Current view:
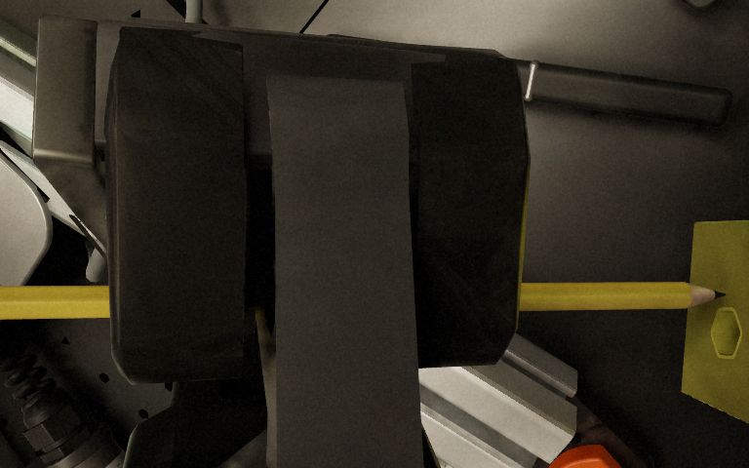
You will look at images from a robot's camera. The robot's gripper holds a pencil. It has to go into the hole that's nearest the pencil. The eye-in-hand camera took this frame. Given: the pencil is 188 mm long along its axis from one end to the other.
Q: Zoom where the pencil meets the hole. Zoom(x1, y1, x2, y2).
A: zoom(559, 200, 749, 390)
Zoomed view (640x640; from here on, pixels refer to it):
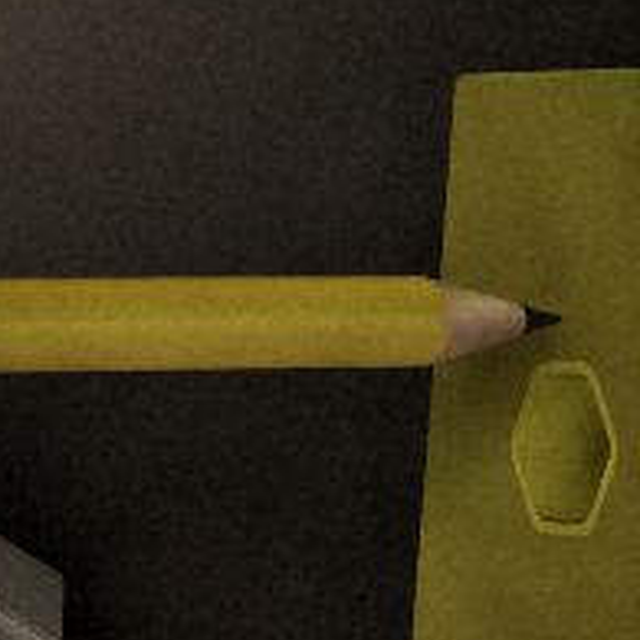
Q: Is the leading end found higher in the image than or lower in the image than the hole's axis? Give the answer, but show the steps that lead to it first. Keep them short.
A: Leading end at (559, 319), hole at (562, 447)
Gap along the axis ≈ 0.3 mm
Pushed straight in, it lands at (562, 319)
Its miss has a component of 128.1 px toward the top of the picture
Scale that way ≈ 13.28 px/mm
Offset = 128.1 / 13.28 = 9.6 mm
Final answer: higher
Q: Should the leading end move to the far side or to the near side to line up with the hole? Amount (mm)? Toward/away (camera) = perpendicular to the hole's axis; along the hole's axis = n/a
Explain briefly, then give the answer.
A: Leading end at (559, 319), hole at (562, 447)
Gap along the axis ≈ 0.3 mm
Pushed straight in, it lands at (562, 319)
Its miss has a component of 3.9 px to the far side
Scale that way ≈ 7.6 px/mm
Offset = 3.9 / 7.6 = 0.5 mm
Final answer: 0.5 mm to the near side
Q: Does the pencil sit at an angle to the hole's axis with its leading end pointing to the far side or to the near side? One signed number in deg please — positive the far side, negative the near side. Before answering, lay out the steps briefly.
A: If it were straight, the pencil would be seen about 60° from end-on
It's seen about 50° from end-on
Its tail end leans 60 - 50 = 10° to the near side, so its leading end points to the far side
Final answer: 10
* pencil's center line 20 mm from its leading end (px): (325, 321)
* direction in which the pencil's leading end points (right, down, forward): [0.98, 0.01, 0.21]
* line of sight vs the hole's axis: 60 degrees
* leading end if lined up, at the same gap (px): (558, 447)
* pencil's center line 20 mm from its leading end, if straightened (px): (300, 298)
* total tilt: 11 degrees
